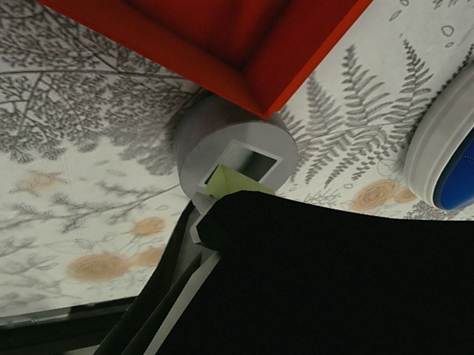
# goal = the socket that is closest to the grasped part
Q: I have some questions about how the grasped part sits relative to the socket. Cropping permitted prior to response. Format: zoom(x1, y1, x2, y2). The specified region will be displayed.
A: zoom(140, 80, 330, 270)
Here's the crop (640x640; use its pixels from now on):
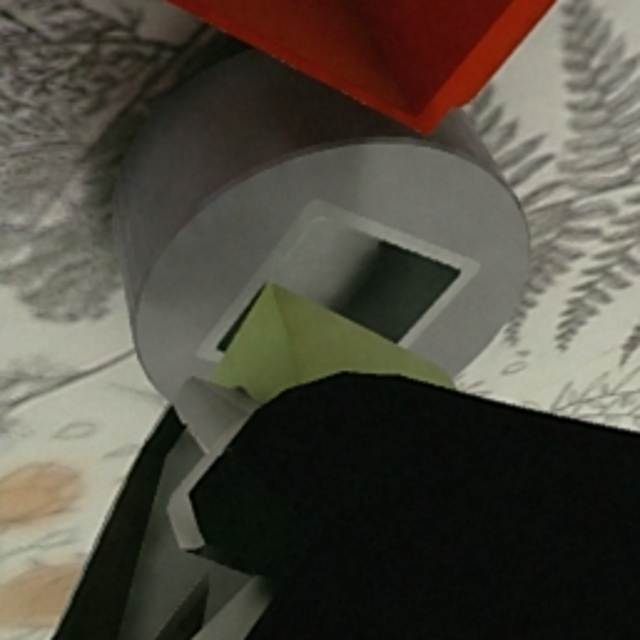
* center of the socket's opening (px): (339, 310)
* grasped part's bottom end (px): (306, 410)
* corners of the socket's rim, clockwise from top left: (316, 214), (464, 270), (358, 388), (212, 350)
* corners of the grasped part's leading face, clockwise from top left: (268, 277), (448, 368), (339, 526), (162, 452)
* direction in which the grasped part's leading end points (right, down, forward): [-0.17, -0.41, 0.90]

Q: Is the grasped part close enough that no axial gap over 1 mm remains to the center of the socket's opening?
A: no
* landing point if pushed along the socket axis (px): (266, 285)

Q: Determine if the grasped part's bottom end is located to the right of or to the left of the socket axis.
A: left

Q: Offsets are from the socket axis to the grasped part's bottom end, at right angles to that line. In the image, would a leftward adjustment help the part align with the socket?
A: No

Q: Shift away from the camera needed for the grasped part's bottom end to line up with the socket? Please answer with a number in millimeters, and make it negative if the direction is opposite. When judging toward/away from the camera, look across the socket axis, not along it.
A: +9.4

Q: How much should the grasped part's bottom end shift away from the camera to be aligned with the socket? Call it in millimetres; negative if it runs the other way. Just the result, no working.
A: +9.4

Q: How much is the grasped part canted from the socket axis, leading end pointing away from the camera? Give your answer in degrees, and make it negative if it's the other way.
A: +22.8

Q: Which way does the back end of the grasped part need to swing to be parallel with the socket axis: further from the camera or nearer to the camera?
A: further
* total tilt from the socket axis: 22.8 degrees
